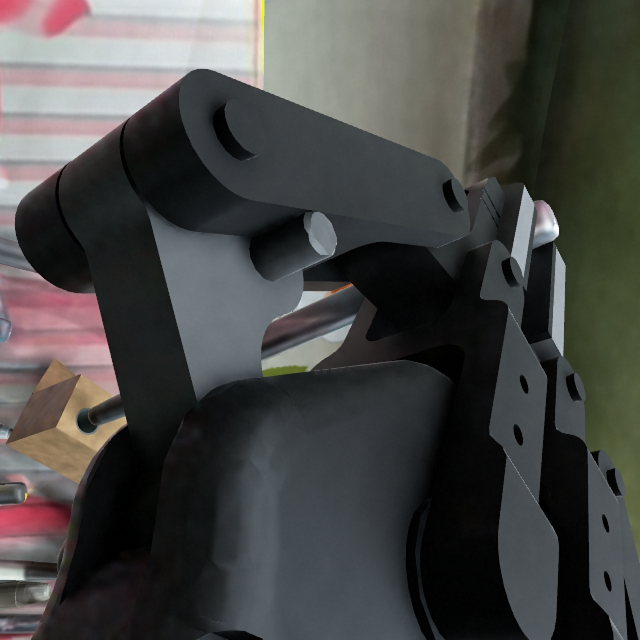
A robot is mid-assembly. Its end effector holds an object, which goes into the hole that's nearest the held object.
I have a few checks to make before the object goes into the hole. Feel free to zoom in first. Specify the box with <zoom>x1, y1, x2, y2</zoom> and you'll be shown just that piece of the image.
<zoom>40, 360, 140, 460</zoom>
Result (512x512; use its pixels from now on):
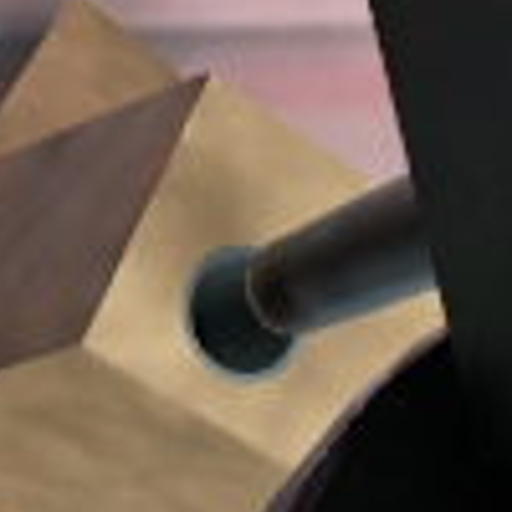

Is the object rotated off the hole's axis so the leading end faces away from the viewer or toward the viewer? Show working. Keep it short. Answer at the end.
Leading end at [280, 292]
10 mm back along its center line: [382, 248]
If it were straight, that would be at [372, 261]
The difference has a component of 13.4 px away from the viewer
At about 13.38 px/mm, that's 13.4 / 13.38 = 1.0 mm
Its rear end leans asin(1.0 / 10) = 6° that way, so its leading end points toward the viewer
=> toward

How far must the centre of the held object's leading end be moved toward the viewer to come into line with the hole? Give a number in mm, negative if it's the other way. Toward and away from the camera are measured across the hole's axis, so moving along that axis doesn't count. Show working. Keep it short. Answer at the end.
Leading end at [280, 292], hole at [244, 313]
Gap along the axis ≈ 5.6 mm
Pushed straight in, it lands at [230, 309]
Its miss has a component of 12.4 px toward the viewer
Scale that way ≈ 13.42 px/mm
Offset = 12.4 / 13.42 = 0.9 mm
=> -0.9

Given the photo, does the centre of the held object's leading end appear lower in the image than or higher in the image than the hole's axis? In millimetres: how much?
higher, 0.5 mm
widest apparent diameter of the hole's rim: 120 px
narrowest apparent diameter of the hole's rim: 105 px
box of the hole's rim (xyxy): [190, 254, 297, 373]
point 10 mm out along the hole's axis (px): [334, 283]
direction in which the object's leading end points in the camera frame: [-0.81, 0.35, 0.47]
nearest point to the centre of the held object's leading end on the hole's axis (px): [294, 296]
